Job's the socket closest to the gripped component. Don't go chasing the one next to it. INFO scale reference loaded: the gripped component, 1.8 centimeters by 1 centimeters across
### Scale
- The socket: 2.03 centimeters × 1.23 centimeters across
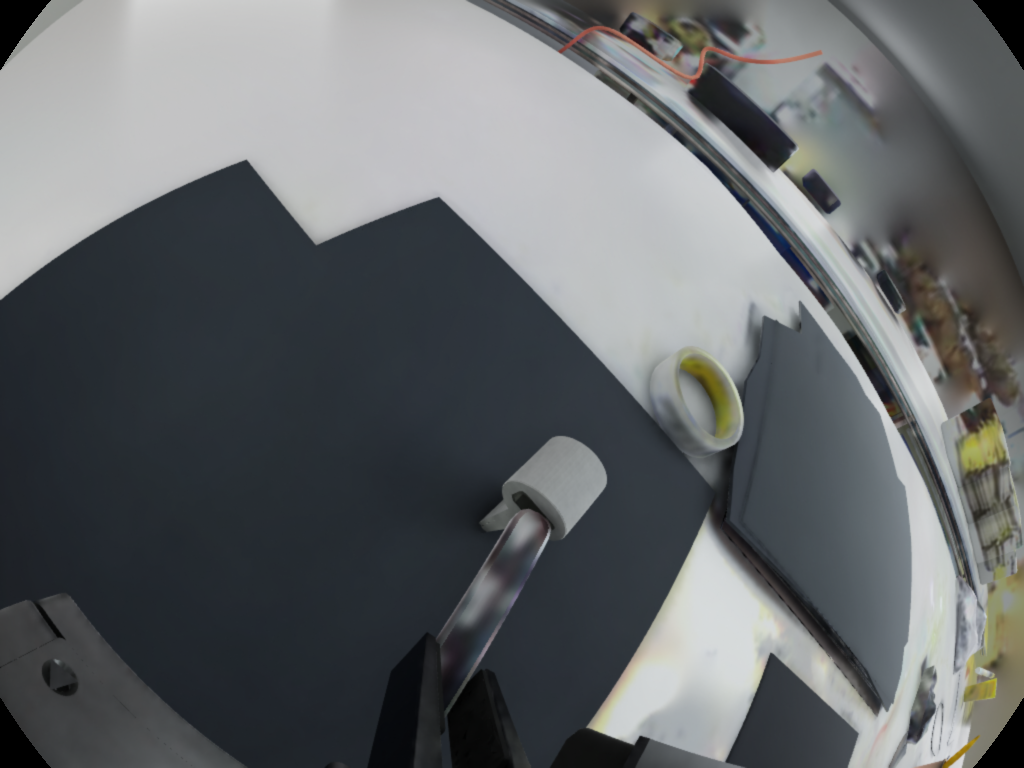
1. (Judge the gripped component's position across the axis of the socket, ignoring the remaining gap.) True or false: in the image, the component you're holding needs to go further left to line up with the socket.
True
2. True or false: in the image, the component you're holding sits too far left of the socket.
False
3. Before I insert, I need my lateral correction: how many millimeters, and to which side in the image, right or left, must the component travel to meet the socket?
2.6 mm, left
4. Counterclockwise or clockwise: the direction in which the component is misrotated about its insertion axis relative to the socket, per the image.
counterclockwise
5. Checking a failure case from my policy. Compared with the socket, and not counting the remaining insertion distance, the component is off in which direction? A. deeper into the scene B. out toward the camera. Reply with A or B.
B
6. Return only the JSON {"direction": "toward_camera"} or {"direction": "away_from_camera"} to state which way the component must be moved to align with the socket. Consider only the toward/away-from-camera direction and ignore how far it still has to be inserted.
{"direction": "away_from_camera"}
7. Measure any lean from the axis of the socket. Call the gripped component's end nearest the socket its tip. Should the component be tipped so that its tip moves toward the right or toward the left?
Its tip should move toward the right.
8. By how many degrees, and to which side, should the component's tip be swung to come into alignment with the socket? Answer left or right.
13 degrees, right
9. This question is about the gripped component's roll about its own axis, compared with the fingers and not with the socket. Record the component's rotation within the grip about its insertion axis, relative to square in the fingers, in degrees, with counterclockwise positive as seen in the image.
+8°
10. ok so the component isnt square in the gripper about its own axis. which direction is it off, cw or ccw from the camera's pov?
ccw
